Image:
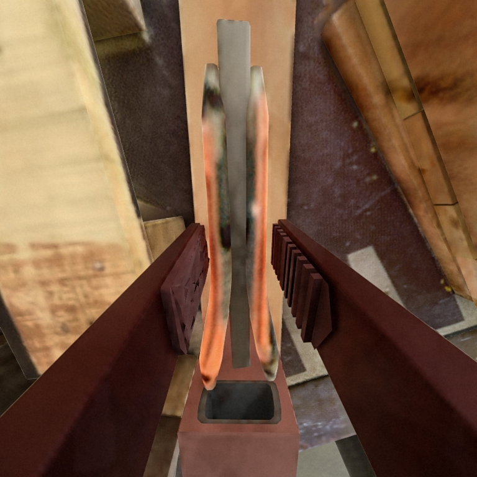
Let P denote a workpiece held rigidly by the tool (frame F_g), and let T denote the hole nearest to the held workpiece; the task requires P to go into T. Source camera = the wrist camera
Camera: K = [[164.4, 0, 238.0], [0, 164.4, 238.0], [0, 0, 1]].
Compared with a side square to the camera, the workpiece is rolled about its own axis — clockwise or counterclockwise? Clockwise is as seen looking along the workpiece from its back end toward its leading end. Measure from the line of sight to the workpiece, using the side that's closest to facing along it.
Counterclockwise
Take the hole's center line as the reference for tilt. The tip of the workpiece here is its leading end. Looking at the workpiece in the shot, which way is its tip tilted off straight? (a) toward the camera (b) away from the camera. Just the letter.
b
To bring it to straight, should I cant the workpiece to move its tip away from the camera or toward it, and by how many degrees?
Tip toward the camera, 5°
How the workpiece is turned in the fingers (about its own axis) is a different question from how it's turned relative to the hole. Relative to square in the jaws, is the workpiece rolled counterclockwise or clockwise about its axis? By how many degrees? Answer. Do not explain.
Counterclockwise, 5°
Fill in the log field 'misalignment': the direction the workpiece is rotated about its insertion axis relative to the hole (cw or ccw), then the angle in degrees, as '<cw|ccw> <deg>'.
ccw 7
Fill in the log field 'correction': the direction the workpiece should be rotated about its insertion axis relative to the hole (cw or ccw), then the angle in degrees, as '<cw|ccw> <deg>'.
cw 7
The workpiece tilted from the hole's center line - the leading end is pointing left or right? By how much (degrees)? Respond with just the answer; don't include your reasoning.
0°
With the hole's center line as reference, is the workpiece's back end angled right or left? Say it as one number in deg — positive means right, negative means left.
0
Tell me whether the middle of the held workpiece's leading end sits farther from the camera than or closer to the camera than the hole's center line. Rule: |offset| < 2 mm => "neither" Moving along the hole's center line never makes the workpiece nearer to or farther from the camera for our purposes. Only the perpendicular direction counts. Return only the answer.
Closer
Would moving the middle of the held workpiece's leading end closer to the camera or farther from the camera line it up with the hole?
Farther
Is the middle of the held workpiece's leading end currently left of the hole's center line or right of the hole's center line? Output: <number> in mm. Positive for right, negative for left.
+0.1
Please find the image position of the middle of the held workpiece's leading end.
(239, 366)
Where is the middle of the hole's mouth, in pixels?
(239, 399)
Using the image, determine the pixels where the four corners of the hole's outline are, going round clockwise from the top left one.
(209, 382), (270, 383), (276, 420), (202, 419)
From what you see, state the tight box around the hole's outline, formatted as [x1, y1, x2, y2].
[202, 382, 276, 420]
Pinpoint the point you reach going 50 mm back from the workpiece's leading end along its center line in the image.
(238, 287)
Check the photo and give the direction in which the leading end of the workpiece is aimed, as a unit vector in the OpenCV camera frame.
[0.02, 0.96, 0.29]
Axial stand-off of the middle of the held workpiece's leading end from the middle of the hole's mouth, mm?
29.3 mm
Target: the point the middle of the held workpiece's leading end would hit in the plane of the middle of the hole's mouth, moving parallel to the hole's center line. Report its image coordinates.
(240, 407)
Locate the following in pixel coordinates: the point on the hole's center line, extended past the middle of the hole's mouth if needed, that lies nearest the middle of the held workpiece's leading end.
(239, 360)
